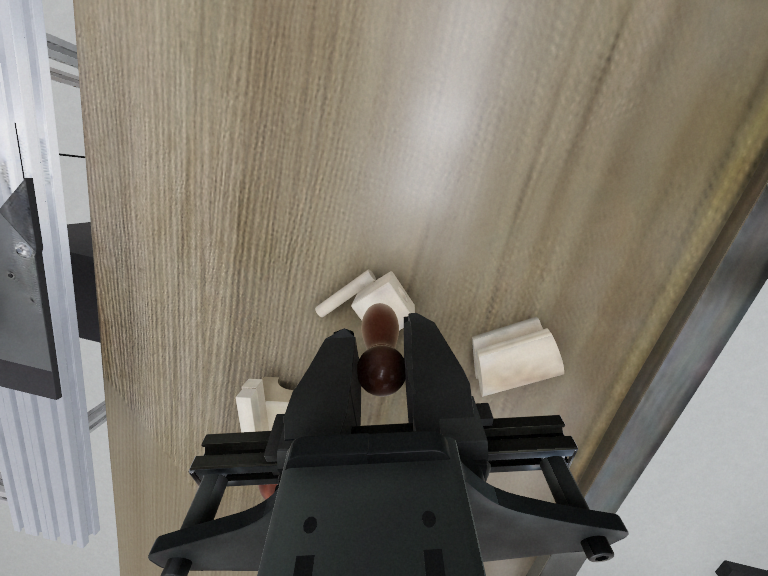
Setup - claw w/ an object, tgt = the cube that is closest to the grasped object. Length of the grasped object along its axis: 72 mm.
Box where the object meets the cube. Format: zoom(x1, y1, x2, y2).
zoom(310, 250, 480, 420)
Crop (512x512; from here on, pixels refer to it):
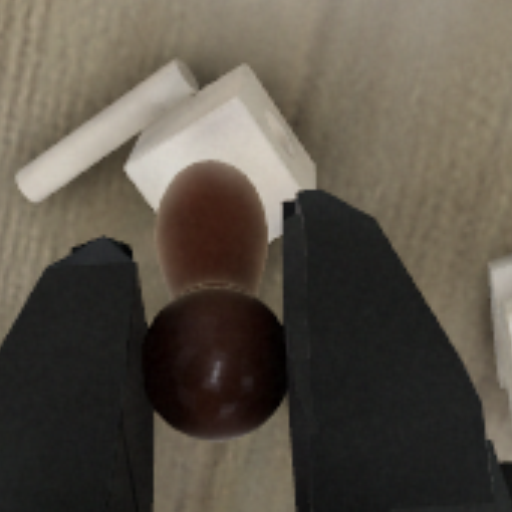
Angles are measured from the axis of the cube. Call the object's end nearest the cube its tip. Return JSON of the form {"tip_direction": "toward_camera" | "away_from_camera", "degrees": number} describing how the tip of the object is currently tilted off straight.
{"tip_direction": "away_from_camera", "degrees": 7}
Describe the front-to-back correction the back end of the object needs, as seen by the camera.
Leaning away from the camera
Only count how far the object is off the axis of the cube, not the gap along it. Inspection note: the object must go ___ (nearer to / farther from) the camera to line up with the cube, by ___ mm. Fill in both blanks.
Farther from, 5.5 mm
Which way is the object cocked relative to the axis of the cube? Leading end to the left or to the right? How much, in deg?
5 degrees left
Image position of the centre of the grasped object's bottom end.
[210, 204]
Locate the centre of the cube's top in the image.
[219, 192]
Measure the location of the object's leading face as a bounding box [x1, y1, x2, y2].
[163, 158, 257, 249]
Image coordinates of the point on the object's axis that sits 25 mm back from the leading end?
[212, 251]
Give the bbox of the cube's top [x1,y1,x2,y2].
[120, 96, 318, 281]
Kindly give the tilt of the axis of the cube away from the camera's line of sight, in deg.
23
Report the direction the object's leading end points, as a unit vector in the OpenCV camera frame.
[-0.02, -0.21, 0.98]
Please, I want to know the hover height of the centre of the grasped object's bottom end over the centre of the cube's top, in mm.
19.4
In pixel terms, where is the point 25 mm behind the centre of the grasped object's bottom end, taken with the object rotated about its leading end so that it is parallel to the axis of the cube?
[194, 265]
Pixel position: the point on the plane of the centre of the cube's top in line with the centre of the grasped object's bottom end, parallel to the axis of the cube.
[220, 166]
